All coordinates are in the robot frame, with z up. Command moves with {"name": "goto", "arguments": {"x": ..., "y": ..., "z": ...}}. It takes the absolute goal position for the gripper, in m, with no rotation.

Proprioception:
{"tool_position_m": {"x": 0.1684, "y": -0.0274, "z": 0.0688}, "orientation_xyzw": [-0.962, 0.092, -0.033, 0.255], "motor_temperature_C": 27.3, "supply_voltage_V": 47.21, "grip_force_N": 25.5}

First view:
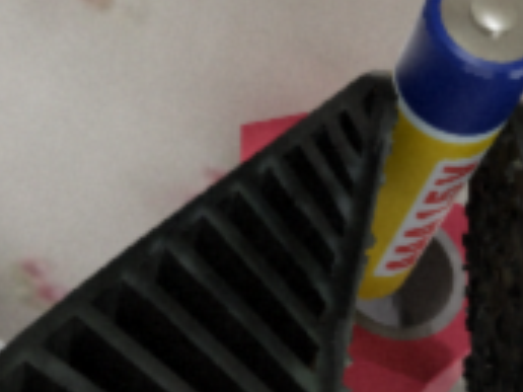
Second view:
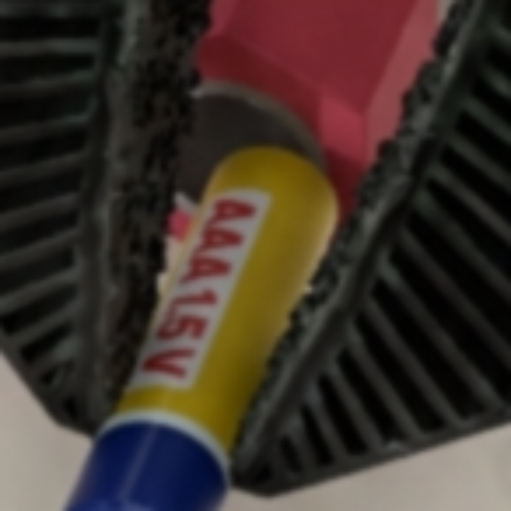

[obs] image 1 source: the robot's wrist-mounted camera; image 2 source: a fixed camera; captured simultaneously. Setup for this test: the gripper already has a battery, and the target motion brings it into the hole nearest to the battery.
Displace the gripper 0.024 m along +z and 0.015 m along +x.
{"name": "goto", "arguments": {"x": 0.1834, "y": -0.0274, "z": 0.0928}}
